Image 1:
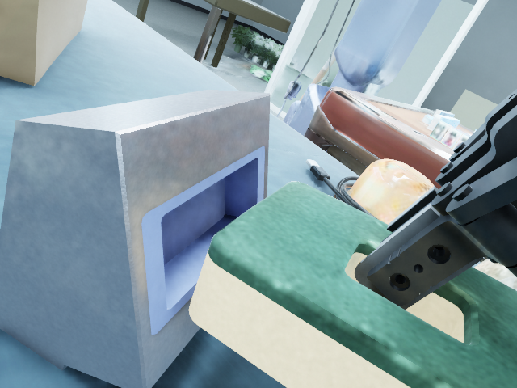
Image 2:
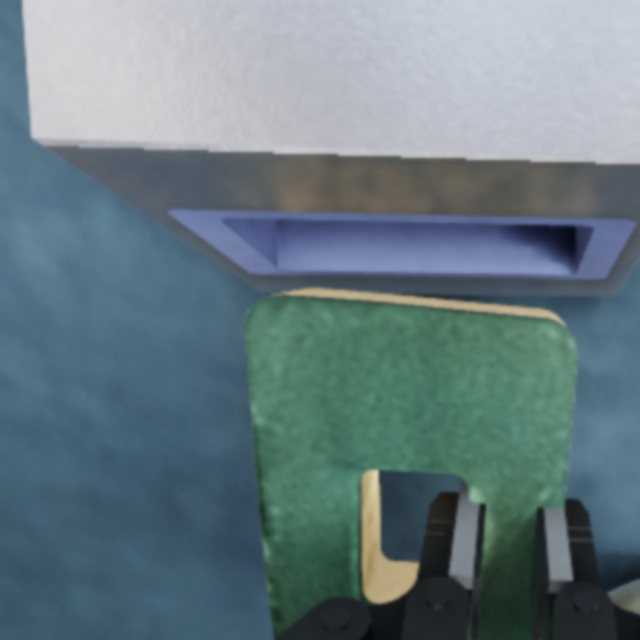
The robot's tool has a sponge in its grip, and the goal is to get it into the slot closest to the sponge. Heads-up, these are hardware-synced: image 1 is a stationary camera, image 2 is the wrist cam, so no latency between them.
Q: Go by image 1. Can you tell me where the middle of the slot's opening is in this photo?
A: (221, 220)
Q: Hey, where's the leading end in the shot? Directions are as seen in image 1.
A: (246, 233)
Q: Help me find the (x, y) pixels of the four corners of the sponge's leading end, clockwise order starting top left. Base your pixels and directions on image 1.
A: (207, 234), (291, 177), (270, 233), (184, 308)
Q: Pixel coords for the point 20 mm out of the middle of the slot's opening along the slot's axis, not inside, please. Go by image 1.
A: (270, 229)
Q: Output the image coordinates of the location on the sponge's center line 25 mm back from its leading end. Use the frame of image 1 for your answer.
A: (305, 267)
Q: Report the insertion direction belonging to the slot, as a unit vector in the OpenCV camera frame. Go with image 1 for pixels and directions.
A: [-0.93, -0.15, 0.34]
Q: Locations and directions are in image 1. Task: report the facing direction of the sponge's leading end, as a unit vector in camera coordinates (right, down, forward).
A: [-0.84, -0.45, 0.29]
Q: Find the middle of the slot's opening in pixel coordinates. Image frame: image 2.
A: (421, 250)
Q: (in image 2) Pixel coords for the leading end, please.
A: (425, 301)
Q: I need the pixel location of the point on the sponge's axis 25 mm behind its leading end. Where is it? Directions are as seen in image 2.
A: (423, 407)
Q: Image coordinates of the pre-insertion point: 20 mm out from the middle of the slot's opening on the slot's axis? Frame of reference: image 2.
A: (424, 341)
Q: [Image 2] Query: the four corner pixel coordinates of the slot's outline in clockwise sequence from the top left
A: (216, 217), (595, 226), (575, 274), (279, 270)
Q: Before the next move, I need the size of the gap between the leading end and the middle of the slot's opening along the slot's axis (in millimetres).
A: 10.4
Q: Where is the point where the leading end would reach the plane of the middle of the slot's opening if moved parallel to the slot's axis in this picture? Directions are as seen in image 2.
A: (423, 255)
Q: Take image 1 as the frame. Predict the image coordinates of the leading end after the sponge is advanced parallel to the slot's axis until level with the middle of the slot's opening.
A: (221, 228)
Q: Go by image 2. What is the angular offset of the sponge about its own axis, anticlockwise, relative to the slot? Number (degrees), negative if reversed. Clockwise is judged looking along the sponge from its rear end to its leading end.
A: -1
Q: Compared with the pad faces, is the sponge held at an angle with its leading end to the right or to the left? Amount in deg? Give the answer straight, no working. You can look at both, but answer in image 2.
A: 0°
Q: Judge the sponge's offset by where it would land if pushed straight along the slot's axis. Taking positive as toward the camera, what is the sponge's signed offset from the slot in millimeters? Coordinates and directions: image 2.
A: -3.4 mm
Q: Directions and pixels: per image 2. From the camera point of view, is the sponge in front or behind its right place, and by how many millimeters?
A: Behind, 3.4 mm
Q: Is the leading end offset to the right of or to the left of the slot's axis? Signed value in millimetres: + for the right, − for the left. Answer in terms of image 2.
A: 0.4
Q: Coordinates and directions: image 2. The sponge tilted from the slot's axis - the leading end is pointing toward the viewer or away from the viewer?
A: Toward
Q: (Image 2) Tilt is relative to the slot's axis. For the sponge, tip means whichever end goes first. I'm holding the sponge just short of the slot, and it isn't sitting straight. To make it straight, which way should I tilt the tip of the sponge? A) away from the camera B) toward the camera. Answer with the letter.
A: A
